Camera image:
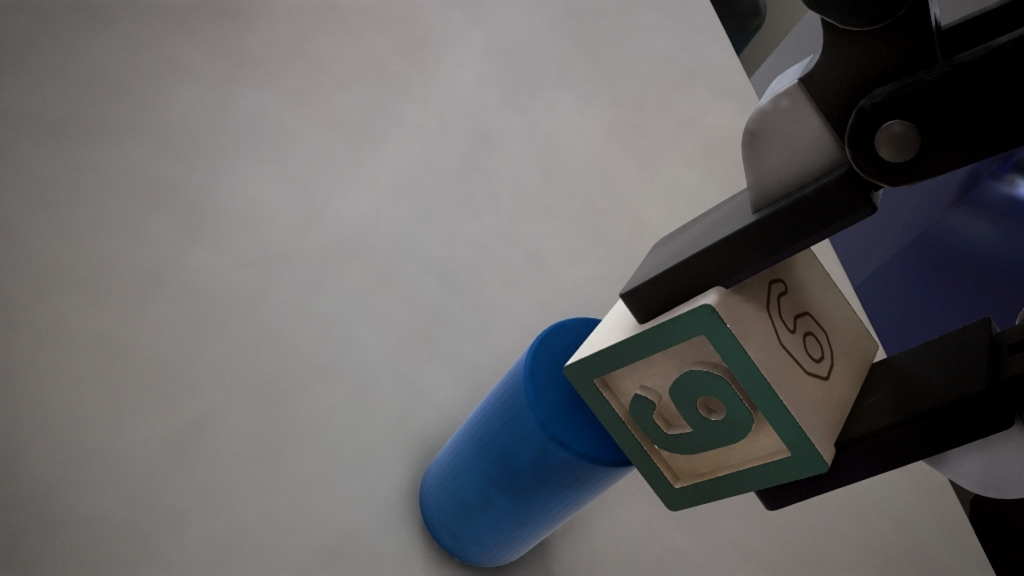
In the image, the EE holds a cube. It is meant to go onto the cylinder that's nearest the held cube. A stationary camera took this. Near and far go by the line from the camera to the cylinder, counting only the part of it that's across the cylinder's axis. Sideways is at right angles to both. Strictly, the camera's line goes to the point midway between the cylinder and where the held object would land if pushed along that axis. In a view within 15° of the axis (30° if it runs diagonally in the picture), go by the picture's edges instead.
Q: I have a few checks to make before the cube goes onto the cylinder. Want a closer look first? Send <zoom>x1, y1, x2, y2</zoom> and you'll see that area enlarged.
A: <zoom>430, 106, 900, 576</zoom>
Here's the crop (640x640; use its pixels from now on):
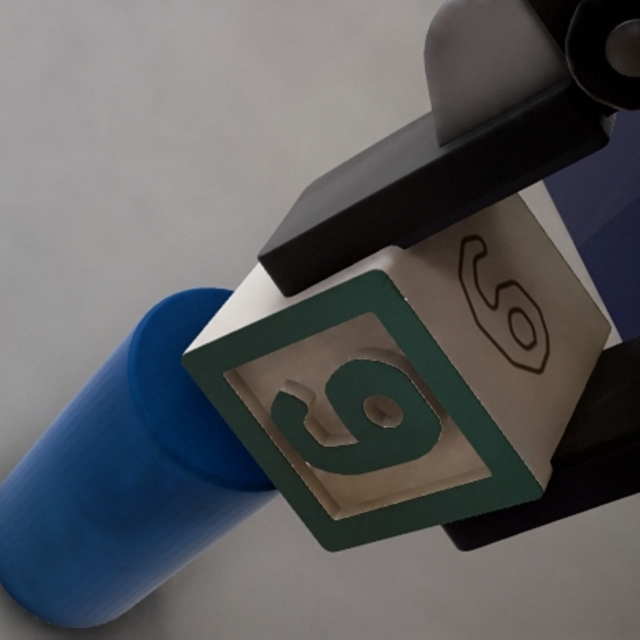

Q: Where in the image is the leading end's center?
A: (304, 381)

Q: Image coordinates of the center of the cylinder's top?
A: (236, 382)

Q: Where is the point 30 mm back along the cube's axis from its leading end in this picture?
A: (508, 303)

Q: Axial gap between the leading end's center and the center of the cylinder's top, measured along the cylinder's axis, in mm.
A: 7.5 mm

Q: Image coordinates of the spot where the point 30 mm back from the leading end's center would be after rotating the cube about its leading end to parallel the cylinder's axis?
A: (443, 262)

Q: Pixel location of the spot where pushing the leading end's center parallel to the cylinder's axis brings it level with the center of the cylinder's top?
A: (275, 406)

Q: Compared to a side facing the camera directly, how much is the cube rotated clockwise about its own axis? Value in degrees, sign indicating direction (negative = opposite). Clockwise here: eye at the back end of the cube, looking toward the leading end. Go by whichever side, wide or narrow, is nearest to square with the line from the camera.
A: -23.4

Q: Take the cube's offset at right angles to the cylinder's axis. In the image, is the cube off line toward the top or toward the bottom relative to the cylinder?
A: Toward the bottom

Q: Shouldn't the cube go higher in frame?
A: Yes

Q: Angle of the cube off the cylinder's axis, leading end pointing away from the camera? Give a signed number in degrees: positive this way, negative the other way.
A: -8.9

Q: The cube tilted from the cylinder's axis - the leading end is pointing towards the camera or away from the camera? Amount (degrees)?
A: towards, 8.9 degrees

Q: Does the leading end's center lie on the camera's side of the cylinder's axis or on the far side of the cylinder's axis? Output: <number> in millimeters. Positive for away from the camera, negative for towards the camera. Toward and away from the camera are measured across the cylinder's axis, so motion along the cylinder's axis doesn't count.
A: 2.1

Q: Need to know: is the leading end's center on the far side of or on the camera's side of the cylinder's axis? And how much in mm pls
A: far side, 2.1 mm

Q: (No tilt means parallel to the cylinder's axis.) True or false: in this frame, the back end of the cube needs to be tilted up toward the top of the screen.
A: True

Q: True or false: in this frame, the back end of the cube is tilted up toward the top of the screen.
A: False

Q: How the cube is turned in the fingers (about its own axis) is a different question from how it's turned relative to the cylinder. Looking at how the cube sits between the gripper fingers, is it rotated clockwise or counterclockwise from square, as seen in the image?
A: Counterclockwise
